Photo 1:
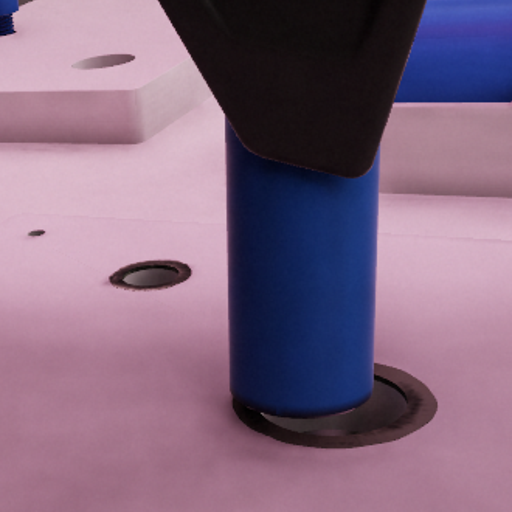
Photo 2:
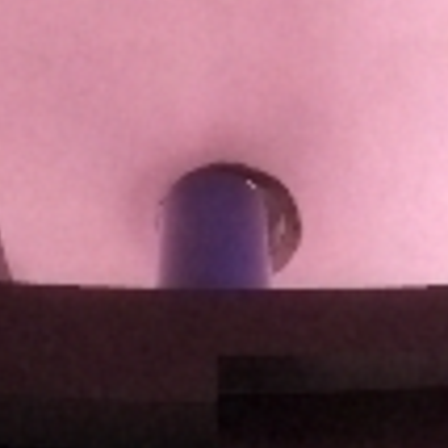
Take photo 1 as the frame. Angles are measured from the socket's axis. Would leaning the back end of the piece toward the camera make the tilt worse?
No

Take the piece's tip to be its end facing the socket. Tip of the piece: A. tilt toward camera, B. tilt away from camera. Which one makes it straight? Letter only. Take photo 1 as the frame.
B

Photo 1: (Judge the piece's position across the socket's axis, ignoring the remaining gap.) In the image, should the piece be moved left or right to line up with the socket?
Right

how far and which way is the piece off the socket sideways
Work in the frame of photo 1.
3.4 mm left

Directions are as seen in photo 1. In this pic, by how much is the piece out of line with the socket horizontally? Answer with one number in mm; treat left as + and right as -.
+3.4 mm

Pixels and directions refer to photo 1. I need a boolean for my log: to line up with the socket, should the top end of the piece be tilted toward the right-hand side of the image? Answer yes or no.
no

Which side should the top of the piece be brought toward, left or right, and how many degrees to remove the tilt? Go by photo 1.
Left, 2°

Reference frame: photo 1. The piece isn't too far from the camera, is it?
No, it isn't.
